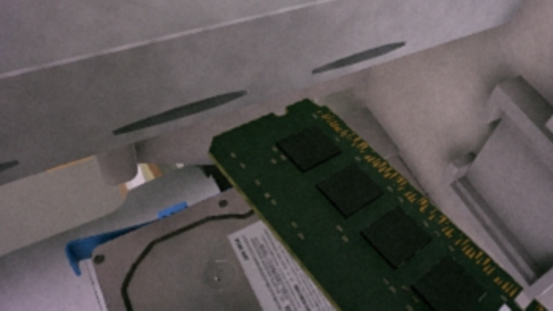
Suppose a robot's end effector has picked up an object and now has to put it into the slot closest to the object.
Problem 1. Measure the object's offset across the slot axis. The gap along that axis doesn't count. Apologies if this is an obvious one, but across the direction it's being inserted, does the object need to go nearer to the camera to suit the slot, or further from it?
further
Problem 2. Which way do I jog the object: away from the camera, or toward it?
away
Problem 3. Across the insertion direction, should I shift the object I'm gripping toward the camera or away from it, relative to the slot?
I should shift it away from the camera.
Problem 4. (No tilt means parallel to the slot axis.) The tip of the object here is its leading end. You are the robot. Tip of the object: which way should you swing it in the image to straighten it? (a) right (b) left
a
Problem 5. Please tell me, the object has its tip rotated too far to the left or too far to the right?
Too far to the left.
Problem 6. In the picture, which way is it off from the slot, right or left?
right
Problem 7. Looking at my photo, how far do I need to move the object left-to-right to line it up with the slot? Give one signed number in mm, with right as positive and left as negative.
-14.0 mm
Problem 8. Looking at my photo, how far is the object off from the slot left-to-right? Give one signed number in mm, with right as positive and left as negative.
+14.0 mm
